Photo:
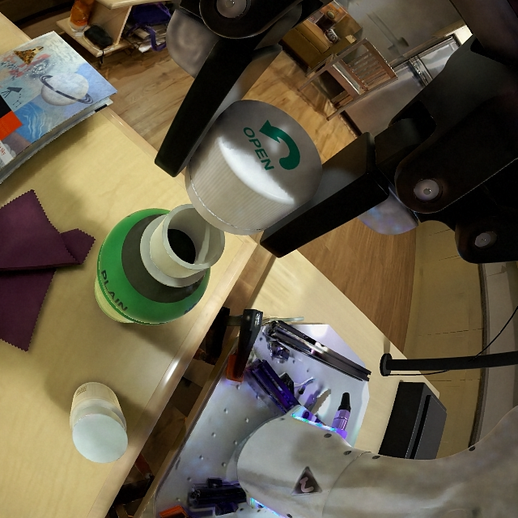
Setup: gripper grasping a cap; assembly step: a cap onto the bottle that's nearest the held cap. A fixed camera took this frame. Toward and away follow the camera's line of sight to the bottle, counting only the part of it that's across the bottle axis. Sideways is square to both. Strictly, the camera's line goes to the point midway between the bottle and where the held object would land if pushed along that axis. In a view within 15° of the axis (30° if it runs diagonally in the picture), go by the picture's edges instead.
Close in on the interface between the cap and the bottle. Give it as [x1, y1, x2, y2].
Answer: [100, 120, 330, 350]
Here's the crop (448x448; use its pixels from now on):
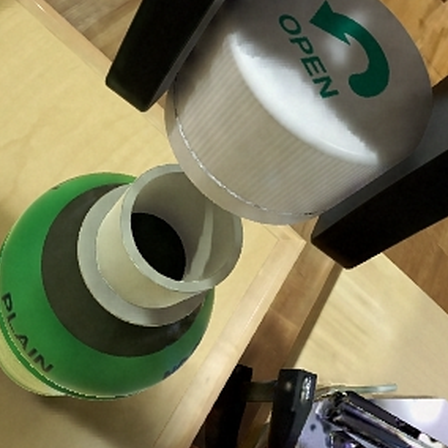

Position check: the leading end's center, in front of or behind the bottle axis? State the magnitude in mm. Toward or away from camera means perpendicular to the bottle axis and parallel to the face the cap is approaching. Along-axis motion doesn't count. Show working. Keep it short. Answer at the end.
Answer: Leading end at [264, 127], bottle at [185, 225]
Gap along the axis ≈ 26.9 mm
Pushed straight on, it lands at [189, 189]
Its miss has a component of 26.1 px away from the viewer
Scale that way ≈ 4.6 px/mm
Offset = 26.1 / 4.6 = 5.7 mm
So: 5.7 mm behind

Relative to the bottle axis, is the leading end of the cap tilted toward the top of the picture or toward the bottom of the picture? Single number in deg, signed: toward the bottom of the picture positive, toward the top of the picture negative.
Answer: 4

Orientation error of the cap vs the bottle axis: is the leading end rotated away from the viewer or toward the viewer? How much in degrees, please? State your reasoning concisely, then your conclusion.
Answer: If it were straight, the cap would be seen about 43° from end-on
It's seen about 40° from end-on
Its tail end leans 43 - 40 = 3° toward the viewer, so its leading end points away from the viewer
So: 3° away

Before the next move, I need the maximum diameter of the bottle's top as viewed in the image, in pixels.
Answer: 135

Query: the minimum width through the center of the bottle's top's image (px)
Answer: 118

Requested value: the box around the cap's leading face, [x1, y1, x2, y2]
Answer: [163, 43, 349, 225]

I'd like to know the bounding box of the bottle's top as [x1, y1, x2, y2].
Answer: [120, 163, 244, 293]

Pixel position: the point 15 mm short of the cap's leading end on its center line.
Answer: [318, 73]

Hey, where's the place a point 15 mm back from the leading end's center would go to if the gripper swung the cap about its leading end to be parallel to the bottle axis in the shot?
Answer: [327, 78]
